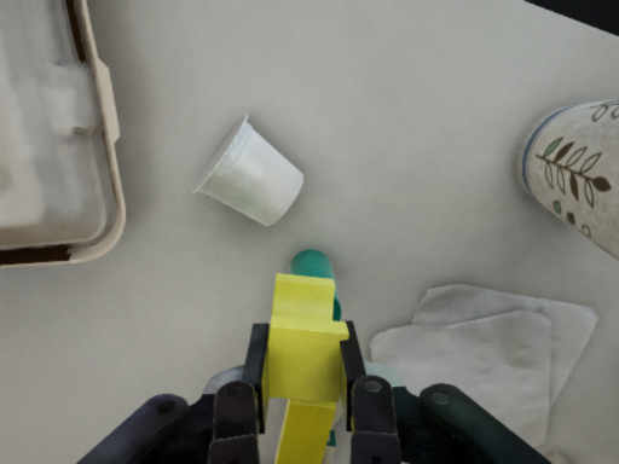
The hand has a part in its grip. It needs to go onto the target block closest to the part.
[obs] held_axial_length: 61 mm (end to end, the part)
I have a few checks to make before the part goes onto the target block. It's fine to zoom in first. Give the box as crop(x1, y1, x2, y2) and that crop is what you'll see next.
crop(190, 220, 400, 430)
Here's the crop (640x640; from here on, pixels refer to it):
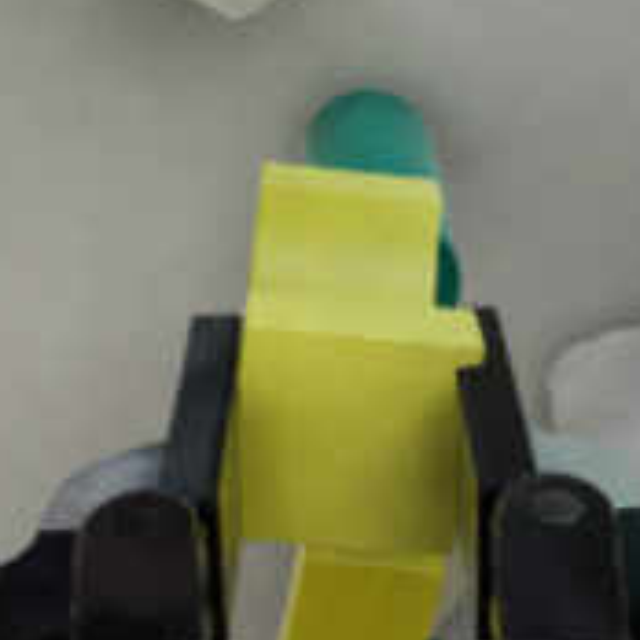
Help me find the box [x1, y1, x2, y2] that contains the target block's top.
[298, 214, 461, 358]
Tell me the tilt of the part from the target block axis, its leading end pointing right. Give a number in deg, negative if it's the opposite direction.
-1
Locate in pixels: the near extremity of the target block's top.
(376, 212)
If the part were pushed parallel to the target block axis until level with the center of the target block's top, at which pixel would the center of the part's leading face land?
(340, 246)
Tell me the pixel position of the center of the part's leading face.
(340, 252)
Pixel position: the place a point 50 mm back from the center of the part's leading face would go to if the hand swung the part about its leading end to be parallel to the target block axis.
(344, 432)
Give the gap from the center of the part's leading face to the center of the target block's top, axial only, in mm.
2 mm
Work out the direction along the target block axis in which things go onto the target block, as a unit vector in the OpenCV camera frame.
[-0.03, -0.31, 0.95]
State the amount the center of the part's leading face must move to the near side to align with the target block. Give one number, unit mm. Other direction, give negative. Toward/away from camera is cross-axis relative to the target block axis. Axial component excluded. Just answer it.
-8
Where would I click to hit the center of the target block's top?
(379, 287)
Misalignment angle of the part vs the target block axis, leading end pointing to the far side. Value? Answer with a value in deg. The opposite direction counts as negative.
5
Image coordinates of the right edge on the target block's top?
(462, 283)
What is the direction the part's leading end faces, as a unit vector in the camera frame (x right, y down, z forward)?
[-0.04, -0.22, 0.97]
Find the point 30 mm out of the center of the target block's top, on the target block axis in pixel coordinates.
(387, 387)
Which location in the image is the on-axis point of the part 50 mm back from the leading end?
(349, 400)
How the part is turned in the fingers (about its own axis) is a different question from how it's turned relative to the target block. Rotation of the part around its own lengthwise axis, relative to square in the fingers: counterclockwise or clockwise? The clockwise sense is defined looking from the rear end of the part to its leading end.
clockwise
